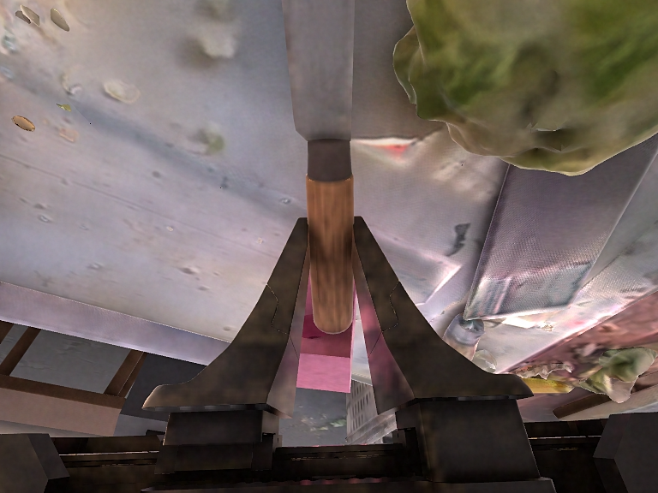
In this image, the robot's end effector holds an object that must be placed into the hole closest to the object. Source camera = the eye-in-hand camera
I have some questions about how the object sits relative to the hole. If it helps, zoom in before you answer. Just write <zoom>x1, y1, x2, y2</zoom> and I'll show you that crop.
<zoom>250, 180, 430, 360</zoom>
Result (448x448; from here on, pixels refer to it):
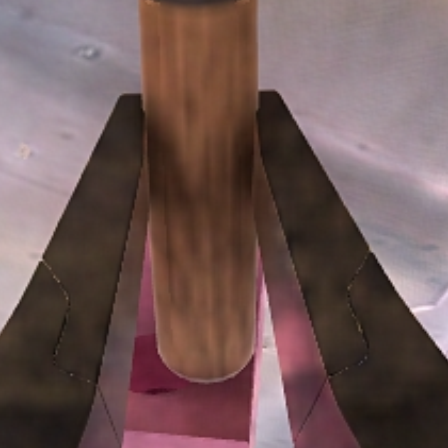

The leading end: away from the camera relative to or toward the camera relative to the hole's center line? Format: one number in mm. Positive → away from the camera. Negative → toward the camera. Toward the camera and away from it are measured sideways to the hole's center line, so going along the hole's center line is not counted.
-2.1

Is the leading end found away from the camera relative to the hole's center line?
No

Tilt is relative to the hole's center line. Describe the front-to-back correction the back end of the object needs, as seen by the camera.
Leaning away from the camera

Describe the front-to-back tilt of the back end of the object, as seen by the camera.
Leaning toward the camera

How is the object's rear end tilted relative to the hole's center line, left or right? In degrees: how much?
Right, 1°

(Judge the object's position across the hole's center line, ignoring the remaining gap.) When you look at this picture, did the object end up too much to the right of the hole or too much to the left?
right

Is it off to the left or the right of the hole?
right

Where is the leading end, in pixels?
(206, 358)

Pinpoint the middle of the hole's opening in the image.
(155, 362)

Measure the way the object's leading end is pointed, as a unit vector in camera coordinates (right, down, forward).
[0.02, 0.72, 0.70]

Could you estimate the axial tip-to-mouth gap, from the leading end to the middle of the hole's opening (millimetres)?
2.5 mm
